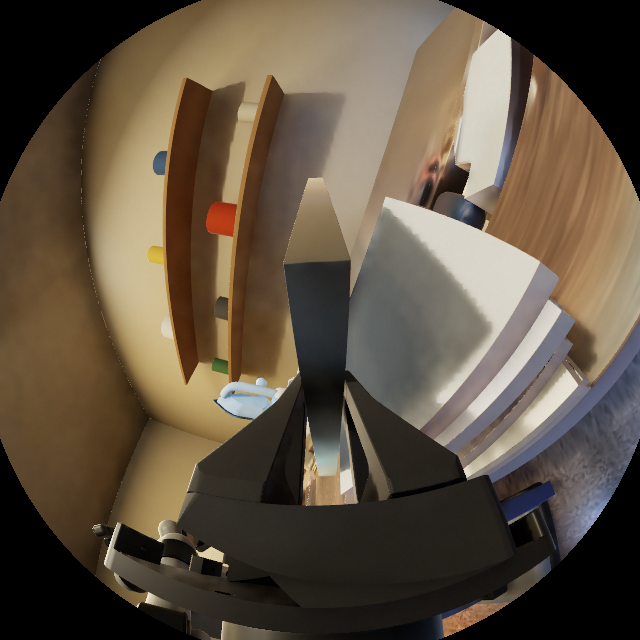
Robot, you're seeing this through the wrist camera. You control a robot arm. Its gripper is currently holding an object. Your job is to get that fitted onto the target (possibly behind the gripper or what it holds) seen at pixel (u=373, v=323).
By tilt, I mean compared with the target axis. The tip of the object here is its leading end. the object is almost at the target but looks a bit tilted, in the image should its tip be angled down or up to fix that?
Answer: its tip should be angled down.
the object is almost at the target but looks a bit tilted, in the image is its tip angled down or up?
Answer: its tip is angled up.
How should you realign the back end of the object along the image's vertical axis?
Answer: Tilt it up
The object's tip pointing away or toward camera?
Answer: toward
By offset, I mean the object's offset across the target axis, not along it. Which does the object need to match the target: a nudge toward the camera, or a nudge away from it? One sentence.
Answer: It needs a nudge toward the camera.
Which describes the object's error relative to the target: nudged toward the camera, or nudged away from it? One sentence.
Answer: It's nudged away from the camera.
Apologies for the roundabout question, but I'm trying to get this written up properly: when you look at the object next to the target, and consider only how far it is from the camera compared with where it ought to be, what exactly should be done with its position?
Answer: Move it closer to the camera
